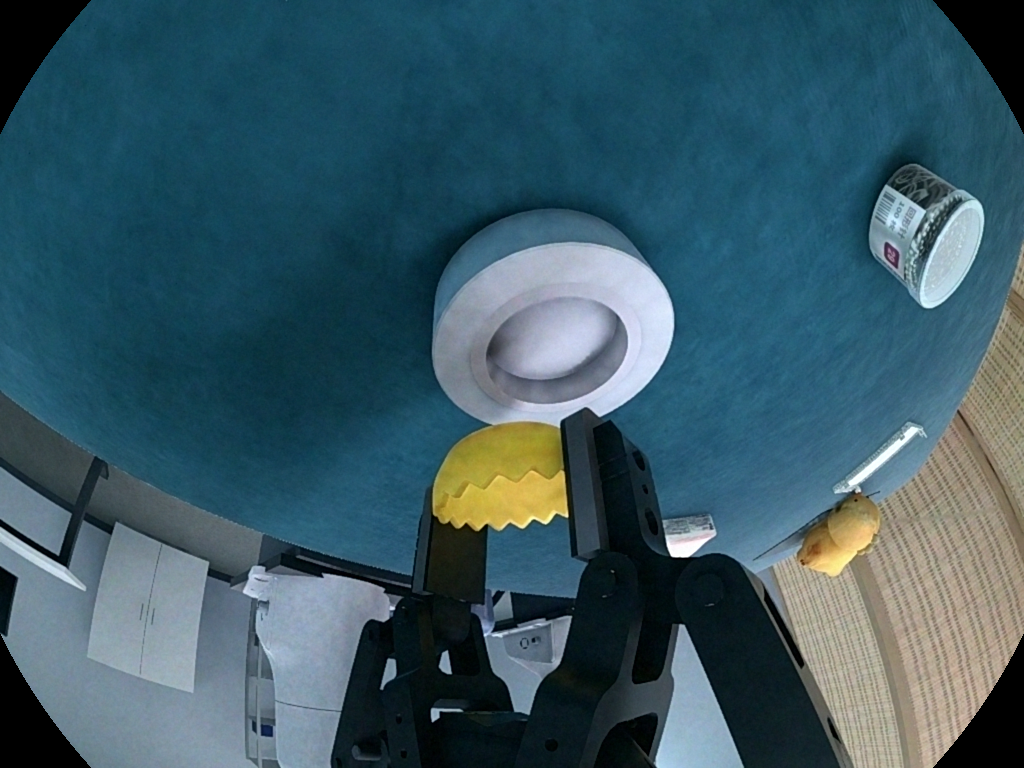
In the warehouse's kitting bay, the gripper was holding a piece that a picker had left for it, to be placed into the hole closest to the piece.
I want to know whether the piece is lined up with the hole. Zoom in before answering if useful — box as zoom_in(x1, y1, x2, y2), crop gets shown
zoom_in(370, 200, 740, 570)
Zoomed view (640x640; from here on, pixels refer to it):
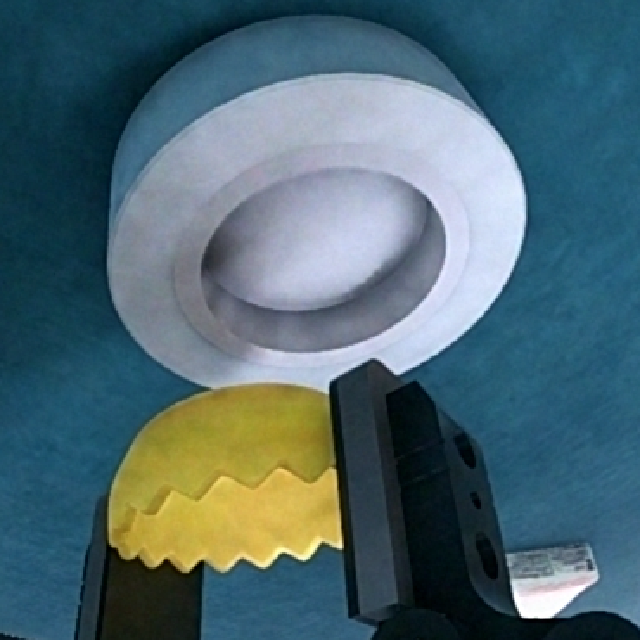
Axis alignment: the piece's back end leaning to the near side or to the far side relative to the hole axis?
far side
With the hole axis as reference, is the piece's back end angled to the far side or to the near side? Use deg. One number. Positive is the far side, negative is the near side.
8.4
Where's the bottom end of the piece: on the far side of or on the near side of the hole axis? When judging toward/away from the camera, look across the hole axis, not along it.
far side
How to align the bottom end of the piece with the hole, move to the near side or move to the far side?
near side
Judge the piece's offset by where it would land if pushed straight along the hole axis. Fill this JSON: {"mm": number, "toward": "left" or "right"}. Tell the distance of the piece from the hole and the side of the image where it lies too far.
{"mm": 20.2, "toward": "left"}
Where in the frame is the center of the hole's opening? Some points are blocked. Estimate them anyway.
[326, 271]
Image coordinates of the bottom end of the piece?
[242, 420]
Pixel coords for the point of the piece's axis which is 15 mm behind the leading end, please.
[254, 502]
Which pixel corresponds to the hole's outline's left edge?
[203, 297]
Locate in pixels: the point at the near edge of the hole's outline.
[312, 168]
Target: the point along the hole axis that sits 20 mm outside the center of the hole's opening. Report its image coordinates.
[350, 353]
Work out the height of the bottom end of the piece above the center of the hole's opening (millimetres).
23.5
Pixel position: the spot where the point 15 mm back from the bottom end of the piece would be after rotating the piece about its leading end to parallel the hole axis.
[253, 497]
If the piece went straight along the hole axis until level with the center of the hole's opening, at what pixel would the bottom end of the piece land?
[228, 321]
